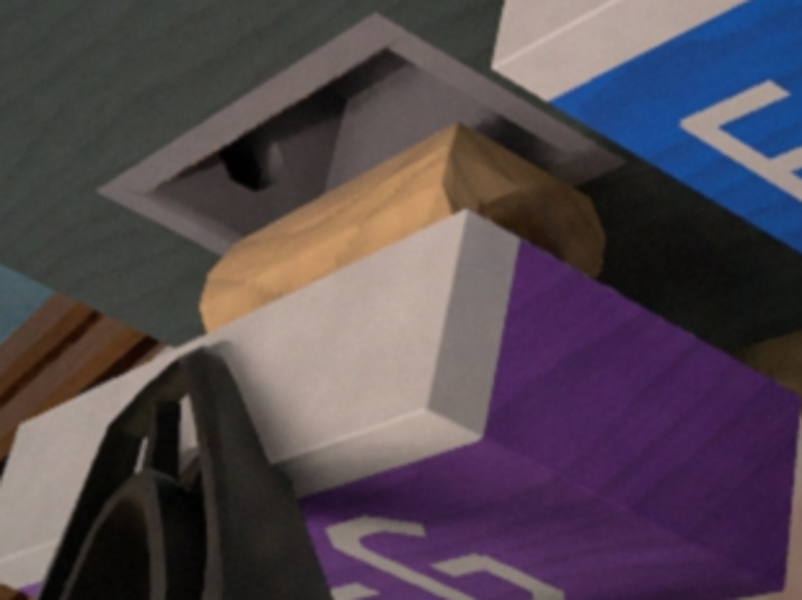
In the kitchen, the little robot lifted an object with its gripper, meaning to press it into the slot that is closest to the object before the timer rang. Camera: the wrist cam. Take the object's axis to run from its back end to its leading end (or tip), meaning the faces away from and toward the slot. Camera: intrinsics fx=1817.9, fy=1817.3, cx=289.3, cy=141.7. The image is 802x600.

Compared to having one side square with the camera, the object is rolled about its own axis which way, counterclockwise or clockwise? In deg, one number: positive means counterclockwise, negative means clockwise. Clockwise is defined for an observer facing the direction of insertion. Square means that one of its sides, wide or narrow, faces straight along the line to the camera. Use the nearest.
-31
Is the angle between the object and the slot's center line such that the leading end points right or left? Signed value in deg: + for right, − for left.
0
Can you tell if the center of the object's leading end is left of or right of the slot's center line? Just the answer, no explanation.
Right
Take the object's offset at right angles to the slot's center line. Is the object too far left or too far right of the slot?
right
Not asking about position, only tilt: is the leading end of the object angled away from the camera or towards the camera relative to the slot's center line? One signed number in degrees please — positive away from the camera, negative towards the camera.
1
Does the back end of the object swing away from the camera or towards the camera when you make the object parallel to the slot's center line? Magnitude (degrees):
Away, 1°
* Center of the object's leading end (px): (401, 221)
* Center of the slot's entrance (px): (340, 177)
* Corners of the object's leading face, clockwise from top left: (228, 241), (458, 114), (599, 197), (355, 307)
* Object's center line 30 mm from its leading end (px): (335, 514)
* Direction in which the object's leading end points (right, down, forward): [0.22, -0.83, 0.51]
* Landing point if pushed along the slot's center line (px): (405, 201)
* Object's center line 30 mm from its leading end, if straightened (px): (335, 517)
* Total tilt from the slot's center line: 1°
